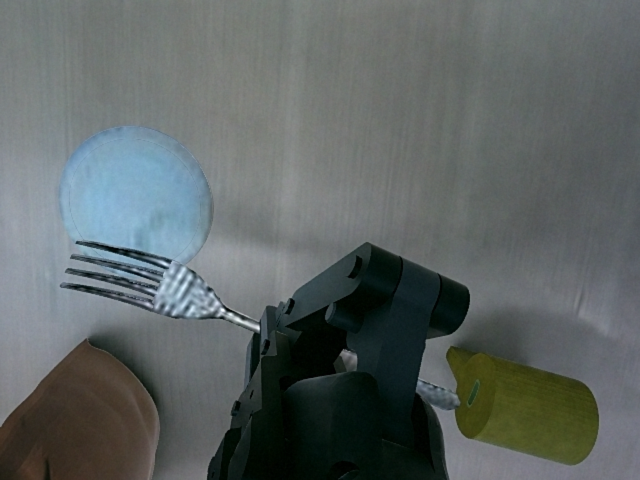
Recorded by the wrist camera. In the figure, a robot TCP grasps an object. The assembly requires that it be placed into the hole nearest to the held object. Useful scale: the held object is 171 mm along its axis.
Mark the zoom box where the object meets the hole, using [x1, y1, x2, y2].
[370, 350, 500, 480]
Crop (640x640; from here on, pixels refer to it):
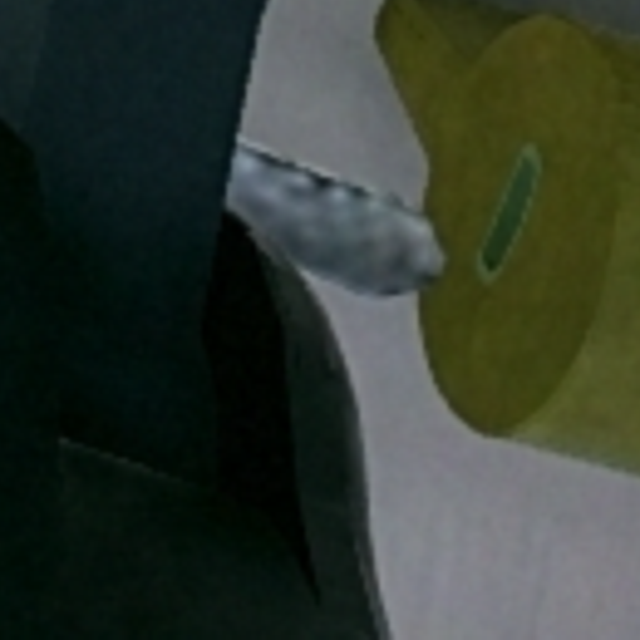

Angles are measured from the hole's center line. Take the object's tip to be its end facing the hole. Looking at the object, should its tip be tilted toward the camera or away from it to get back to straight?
toward

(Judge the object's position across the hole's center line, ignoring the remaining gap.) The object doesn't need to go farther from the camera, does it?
Yes, it does.

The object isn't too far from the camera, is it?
No, it isn't.

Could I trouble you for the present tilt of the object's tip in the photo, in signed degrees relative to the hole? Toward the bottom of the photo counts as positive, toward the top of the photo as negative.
+5°

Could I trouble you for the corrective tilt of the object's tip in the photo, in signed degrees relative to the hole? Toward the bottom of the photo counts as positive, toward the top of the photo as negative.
-5°
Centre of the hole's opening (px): [510, 217]
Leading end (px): [435, 270]
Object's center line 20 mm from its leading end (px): [246, 195]
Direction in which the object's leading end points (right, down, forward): [0.90, 0.40, 0.18]
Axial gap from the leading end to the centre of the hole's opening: 9.3 mm
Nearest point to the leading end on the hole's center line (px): [418, 191]
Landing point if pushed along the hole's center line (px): [530, 296]
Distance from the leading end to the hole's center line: 9.2 mm
